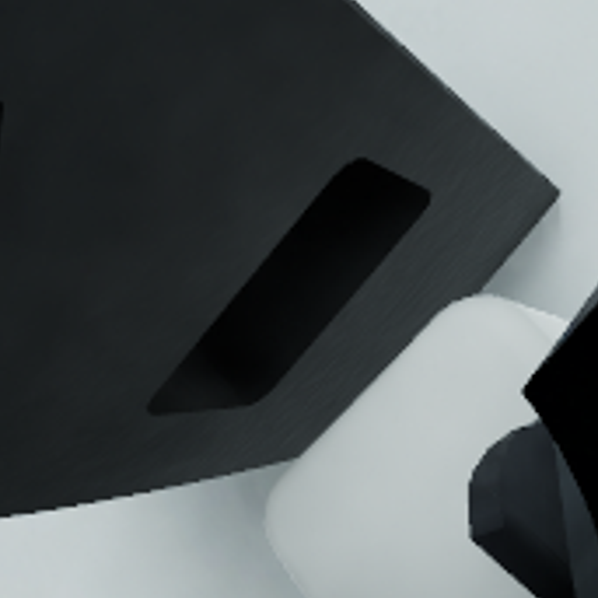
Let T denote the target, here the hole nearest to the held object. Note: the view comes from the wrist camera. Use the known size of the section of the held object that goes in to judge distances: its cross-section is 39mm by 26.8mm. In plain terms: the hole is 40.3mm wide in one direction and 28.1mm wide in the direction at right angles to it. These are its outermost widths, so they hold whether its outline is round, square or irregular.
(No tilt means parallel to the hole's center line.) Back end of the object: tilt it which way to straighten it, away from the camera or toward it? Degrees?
Away from the camera, 9°

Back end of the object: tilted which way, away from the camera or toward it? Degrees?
Toward the camera, 9°

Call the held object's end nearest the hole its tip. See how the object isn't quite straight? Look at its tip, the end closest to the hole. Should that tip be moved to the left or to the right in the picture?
Left

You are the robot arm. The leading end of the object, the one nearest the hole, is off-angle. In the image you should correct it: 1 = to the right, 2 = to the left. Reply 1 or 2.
2

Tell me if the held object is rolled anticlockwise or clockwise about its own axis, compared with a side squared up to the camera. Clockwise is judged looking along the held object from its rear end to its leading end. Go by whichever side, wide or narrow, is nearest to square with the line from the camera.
anticlockwise

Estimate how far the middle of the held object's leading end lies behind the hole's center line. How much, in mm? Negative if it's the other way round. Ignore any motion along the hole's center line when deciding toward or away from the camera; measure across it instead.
1

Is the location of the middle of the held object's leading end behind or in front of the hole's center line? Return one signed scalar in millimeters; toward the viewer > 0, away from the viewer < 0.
-1
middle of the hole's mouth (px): (297, 300)
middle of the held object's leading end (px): (406, 403)
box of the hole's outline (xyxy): [136, 152, 438, 416]
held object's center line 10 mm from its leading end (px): (459, 466)
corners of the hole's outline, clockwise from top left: (353, 152), (438, 195), (259, 405), (136, 416)
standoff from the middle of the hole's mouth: 18 mm
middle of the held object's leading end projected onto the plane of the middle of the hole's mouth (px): (303, 298)
